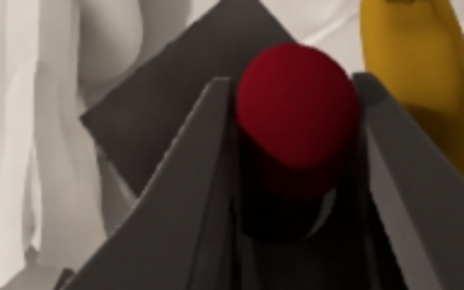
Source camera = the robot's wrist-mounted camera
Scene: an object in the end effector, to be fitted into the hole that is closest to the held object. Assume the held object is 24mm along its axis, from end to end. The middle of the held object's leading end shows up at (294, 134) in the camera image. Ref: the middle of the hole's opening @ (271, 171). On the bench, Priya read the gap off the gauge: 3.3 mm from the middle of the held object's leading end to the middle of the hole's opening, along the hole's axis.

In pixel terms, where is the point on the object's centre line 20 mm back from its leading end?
(309, 109)

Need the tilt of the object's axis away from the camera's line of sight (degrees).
10.0°

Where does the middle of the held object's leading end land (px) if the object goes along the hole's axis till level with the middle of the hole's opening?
(292, 138)

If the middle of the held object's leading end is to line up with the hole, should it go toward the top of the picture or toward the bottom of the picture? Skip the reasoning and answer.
down

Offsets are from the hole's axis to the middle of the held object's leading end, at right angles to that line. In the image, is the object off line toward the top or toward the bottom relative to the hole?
Toward the top

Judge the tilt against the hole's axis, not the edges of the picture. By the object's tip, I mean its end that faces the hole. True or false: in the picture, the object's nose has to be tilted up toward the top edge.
False

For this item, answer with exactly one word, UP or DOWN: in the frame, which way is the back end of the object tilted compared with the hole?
DOWN
